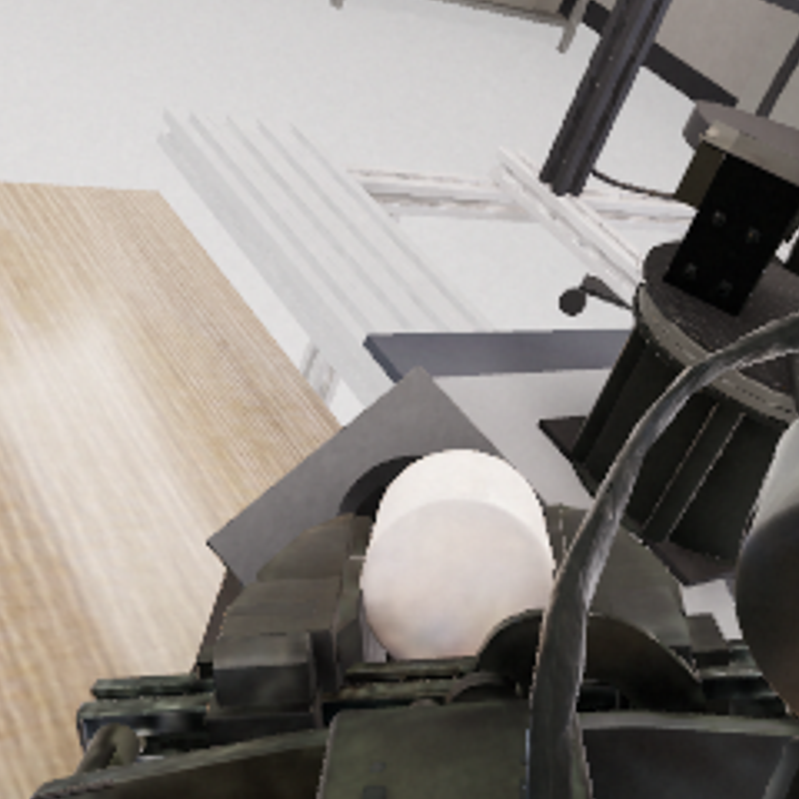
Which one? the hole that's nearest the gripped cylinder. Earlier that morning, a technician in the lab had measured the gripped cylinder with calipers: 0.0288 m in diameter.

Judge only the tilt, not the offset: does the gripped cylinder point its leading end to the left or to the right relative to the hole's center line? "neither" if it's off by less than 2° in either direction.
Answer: neither
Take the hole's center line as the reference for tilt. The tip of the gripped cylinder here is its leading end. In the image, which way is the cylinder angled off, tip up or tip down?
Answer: Tip up
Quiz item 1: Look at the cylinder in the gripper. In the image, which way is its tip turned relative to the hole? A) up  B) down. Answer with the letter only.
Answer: A
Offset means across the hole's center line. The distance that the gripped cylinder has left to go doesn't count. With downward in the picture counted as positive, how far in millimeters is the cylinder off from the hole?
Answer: +1.8 mm
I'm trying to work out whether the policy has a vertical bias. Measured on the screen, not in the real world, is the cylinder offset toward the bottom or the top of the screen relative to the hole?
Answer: Bottom
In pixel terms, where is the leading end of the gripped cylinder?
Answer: (460, 531)
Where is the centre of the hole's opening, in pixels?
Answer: (415, 534)
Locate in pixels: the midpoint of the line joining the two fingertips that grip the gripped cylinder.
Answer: (462, 570)
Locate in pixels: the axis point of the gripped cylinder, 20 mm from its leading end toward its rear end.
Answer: (459, 568)
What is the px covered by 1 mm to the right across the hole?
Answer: 5.5
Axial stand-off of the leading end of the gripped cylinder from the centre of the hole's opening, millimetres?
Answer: Can't tell exactly from nearly end-on: probably 0 to 17 mm. A look from the side would help.
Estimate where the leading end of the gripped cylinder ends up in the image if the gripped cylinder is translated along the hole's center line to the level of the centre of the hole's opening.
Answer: (460, 543)
